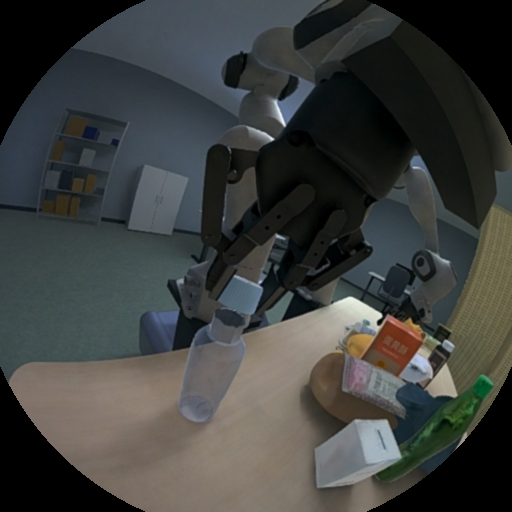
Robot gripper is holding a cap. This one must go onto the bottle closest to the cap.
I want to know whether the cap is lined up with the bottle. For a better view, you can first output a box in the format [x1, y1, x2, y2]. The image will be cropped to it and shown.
[190, 240, 290, 340]
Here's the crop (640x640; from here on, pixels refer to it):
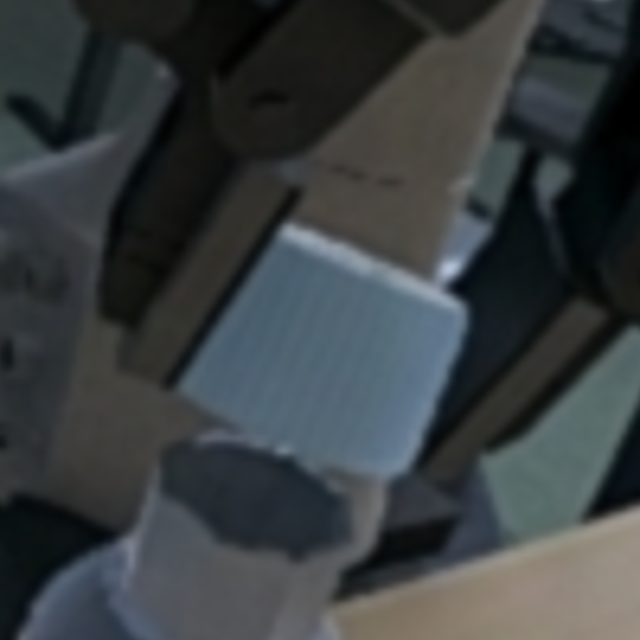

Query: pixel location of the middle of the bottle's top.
(257, 493)

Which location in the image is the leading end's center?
(285, 418)

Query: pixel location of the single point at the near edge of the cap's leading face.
(276, 448)

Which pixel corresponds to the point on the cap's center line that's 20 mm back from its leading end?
(347, 275)

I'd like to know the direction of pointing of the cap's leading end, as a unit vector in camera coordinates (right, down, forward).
[-0.40, 0.91, -0.07]

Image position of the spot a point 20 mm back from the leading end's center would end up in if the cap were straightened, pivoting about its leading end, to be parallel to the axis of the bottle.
(335, 282)

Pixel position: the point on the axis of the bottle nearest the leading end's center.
(286, 415)

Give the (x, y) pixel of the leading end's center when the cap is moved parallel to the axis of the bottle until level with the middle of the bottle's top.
(256, 496)

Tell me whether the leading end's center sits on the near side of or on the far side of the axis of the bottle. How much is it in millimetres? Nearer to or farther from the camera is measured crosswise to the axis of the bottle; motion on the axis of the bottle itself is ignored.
near side, 0.7 mm

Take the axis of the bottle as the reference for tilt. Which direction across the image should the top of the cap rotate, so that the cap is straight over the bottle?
Left

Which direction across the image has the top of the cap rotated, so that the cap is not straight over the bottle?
Right

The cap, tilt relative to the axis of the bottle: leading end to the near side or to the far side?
near side

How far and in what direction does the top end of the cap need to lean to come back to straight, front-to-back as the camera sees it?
16° toward the camera
